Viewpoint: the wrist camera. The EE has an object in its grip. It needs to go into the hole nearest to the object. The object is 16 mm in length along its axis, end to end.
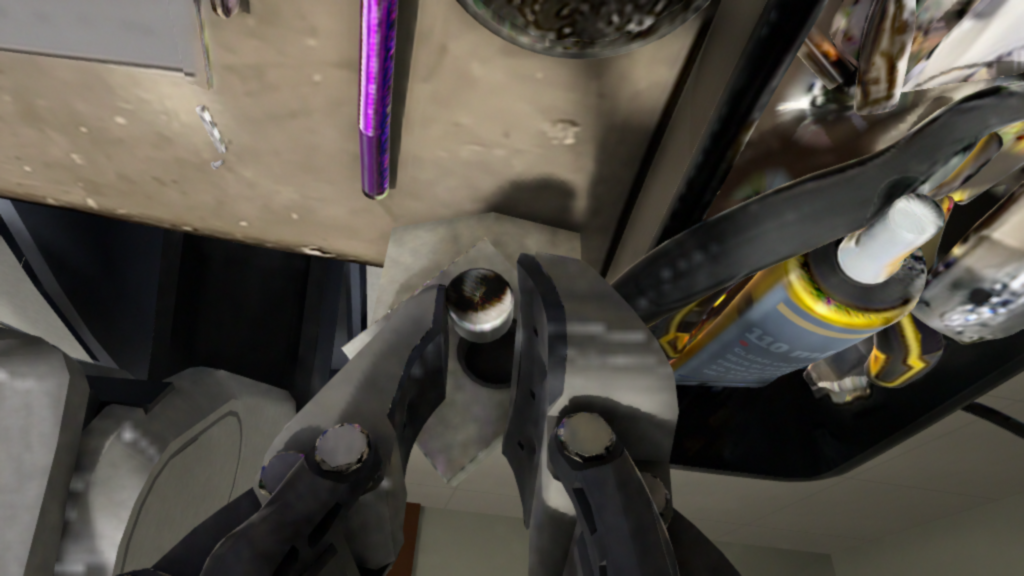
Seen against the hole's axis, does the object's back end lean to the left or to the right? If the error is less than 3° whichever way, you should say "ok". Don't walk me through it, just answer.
ok

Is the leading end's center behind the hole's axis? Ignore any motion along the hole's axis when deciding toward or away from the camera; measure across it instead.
yes

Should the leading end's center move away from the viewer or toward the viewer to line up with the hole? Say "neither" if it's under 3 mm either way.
toward

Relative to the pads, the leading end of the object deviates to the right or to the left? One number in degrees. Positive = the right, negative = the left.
-1

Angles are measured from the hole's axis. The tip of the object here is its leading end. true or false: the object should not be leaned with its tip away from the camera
true

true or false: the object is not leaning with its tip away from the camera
false

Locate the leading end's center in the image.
[481, 314]

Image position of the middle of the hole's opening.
[497, 351]

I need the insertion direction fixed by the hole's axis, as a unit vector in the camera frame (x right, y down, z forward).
[0.01, 0.35, 0.94]

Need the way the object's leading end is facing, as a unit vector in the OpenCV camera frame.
[-0.03, 0.28, 0.96]

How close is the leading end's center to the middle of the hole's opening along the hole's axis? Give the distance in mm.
Can't tell exactly when looking along the axis: about 3 to 19 mm. A side view would help.

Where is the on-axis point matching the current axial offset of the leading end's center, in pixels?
[495, 333]

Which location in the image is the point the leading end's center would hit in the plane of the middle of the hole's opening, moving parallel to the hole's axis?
[485, 334]

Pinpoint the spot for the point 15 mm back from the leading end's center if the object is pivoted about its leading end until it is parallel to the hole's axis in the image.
[477, 293]
